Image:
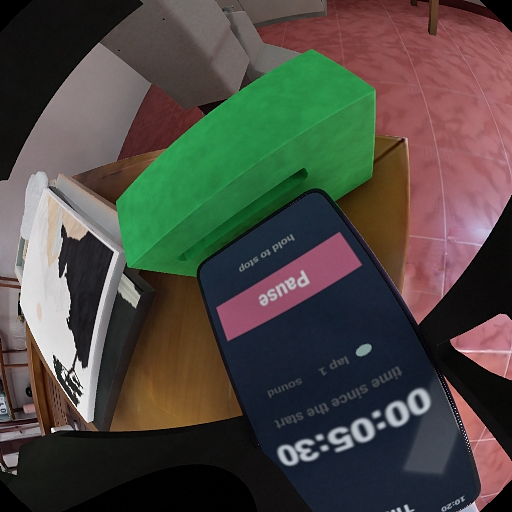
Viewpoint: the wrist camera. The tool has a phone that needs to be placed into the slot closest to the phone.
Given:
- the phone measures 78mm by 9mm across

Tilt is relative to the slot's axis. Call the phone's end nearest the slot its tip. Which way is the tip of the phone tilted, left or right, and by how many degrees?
Right, 2 degrees

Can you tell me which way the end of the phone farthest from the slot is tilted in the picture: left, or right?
Left

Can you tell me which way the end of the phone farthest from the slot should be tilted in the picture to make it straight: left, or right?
Right

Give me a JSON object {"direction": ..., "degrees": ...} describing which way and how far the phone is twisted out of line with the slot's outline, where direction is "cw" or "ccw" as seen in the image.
{"direction": "cw", "degrees": 2}

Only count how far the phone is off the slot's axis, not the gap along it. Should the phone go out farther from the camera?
No

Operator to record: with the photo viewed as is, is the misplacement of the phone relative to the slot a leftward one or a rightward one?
Rightward

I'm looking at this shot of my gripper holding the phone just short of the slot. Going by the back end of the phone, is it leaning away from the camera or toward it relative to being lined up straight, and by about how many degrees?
Toward the camera, 12°

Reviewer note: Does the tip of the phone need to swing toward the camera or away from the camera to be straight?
The tip needs to swing 12° toward the camera.
